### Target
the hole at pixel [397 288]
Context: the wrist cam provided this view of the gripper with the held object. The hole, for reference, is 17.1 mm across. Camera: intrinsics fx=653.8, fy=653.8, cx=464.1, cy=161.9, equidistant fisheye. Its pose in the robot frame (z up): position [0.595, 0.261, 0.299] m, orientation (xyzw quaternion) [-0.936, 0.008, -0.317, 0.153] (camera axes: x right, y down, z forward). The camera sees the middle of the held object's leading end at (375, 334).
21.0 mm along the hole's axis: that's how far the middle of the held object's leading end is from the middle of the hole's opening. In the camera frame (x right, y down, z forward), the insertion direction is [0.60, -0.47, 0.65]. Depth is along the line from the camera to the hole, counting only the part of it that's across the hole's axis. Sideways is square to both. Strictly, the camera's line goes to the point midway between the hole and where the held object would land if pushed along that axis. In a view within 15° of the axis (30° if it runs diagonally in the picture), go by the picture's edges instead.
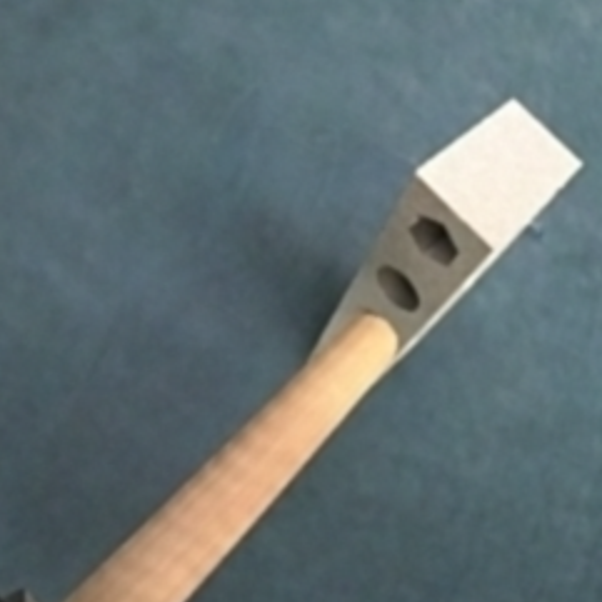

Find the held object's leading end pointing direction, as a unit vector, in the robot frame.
[0.78, 0.50, -0.37]
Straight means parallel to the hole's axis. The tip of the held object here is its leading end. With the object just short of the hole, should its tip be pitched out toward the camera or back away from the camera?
Out toward the camera
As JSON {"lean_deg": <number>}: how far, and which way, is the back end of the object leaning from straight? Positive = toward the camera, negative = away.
{"lean_deg": 21}
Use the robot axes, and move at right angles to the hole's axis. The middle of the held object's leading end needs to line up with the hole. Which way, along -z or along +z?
-z
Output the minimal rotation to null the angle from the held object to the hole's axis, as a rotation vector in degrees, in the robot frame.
[12, -18, 2]
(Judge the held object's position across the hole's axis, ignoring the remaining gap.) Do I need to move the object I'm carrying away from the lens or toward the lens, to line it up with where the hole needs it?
I need to move it away from the lens.
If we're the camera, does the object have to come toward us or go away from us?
away from us
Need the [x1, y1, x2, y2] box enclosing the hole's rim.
[376, 265, 419, 311]
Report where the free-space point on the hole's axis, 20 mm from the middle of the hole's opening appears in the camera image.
(352, 328)
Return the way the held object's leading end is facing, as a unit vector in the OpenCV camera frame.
[0.35, -0.31, 0.88]
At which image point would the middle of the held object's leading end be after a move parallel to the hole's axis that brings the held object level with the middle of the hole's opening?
(425, 289)
